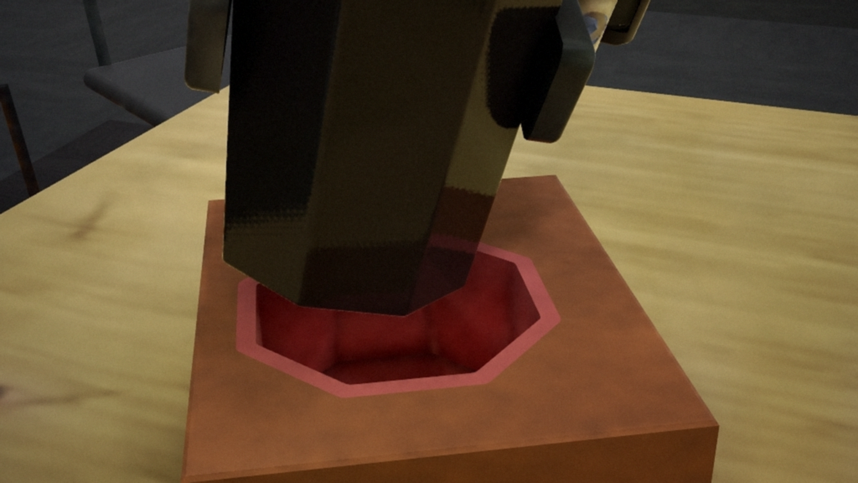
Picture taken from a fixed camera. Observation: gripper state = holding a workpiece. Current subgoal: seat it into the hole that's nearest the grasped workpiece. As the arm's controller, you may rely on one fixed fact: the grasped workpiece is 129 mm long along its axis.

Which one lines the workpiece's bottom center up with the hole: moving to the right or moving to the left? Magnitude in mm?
10.4 mm right
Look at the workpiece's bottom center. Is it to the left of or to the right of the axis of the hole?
Left
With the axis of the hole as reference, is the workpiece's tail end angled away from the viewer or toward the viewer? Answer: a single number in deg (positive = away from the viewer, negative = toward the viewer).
1
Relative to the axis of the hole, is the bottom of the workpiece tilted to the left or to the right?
Left
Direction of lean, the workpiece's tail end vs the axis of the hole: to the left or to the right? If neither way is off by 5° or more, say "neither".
Right
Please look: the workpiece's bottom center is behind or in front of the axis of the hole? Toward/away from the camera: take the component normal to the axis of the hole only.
Behind
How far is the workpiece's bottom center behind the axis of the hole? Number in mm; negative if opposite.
7.4
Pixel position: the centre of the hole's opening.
[394, 300]
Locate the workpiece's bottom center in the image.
[342, 253]
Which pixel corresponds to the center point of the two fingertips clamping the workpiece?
[390, 89]
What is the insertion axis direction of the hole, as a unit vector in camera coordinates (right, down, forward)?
[0.01, 0.89, 0.46]
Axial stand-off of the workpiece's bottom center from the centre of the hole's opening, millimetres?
8.1 mm
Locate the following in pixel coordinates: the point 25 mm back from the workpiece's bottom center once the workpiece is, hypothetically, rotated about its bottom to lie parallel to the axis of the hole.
[336, 144]
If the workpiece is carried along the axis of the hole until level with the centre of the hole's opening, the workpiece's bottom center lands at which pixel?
[344, 286]
